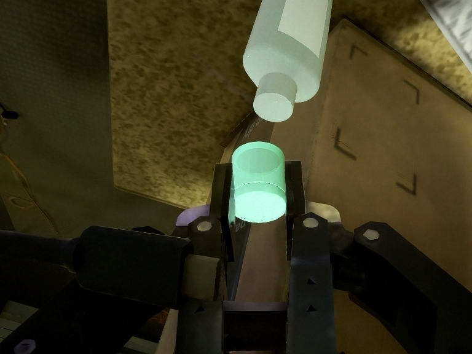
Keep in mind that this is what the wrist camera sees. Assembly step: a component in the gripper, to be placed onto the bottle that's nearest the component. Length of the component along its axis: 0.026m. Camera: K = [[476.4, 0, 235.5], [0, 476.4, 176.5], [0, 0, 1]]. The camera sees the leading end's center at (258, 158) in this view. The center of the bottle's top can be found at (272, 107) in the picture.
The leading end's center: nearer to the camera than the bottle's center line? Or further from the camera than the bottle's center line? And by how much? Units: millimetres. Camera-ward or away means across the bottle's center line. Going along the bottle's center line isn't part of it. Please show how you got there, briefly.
Leading end at (258, 158), bottle at (272, 107)
Gap along the axis ≈ 20.7 mm
Pushed straight on, it lands at (266, 123)
Its miss has a component of 17.1 px further from the camera
Scale that way ≈ 1.57 px/mm
Offset = 17.1 / 1.57 = 10.9 mm
Answer: 10.9 mm further
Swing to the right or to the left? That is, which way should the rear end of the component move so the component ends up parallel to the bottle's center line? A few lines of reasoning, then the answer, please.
Leading end at (258, 158)
20 mm back along its center line: (258, 196)
If it were straight, that would be at (248, 196)
The difference has a component of 9.9 px to the right
At about 2.48 px/mm, that's 9.9 / 2.48 = 4.0 mm
Its rear end leans asin(4.0 / 20) = 12° that way, so its leading end points to the left
Answer: left
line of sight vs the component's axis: 51°
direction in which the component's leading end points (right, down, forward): [0.02, -0.80, 0.60]
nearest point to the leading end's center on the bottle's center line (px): (264, 142)
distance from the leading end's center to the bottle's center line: 10.9 mm
